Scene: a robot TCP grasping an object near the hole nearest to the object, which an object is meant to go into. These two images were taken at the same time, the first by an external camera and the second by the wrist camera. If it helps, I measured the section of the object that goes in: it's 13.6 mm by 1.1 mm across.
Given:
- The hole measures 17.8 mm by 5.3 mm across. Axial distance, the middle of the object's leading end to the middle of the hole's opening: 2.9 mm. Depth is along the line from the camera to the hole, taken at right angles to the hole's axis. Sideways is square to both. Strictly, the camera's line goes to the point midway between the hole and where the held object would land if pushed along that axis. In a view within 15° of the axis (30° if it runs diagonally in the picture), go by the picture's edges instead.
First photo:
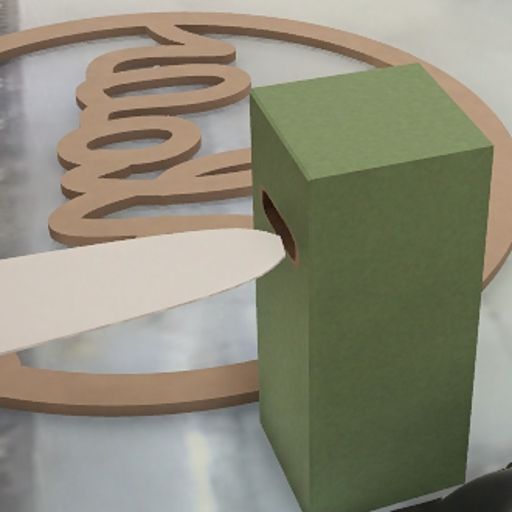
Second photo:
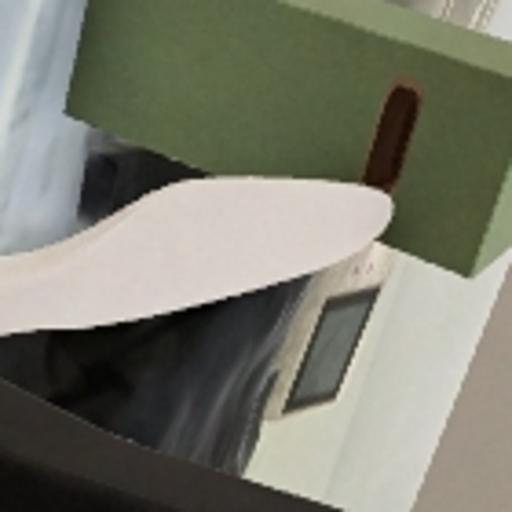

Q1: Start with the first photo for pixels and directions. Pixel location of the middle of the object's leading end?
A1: [282, 246]
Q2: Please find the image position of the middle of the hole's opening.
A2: [278, 224]
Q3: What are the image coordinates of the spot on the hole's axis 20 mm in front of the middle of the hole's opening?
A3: [161, 248]
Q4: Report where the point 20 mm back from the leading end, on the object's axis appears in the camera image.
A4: [157, 273]
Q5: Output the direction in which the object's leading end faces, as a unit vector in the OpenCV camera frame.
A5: [0.95, -0.20, 0.25]
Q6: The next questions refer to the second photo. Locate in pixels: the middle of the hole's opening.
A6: [390, 143]
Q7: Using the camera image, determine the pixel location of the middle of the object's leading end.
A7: [384, 223]
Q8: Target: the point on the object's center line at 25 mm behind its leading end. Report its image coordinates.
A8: [311, 232]
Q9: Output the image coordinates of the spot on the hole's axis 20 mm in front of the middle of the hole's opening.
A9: [341, 164]
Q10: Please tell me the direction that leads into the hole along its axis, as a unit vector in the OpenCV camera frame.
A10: [0.50, -0.21, 0.84]
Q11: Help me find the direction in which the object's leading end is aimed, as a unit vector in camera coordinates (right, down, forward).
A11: [0.55, -0.07, 0.83]
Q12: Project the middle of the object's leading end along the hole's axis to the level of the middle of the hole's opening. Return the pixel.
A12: [390, 219]
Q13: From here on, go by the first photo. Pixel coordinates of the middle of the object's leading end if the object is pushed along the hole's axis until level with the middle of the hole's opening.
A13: [299, 242]
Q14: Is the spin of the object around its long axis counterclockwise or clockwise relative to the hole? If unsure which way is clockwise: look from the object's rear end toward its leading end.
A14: Clockwise
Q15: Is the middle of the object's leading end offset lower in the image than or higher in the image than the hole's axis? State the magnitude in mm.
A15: 4 mm lower
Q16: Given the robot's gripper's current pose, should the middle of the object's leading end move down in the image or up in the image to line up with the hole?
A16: Up
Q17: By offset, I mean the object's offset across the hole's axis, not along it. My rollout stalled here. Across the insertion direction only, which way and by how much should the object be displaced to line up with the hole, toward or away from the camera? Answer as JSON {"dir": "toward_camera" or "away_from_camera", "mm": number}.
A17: {"dir": "away_from_camera", "mm": 11}
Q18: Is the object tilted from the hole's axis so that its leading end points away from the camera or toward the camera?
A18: Toward
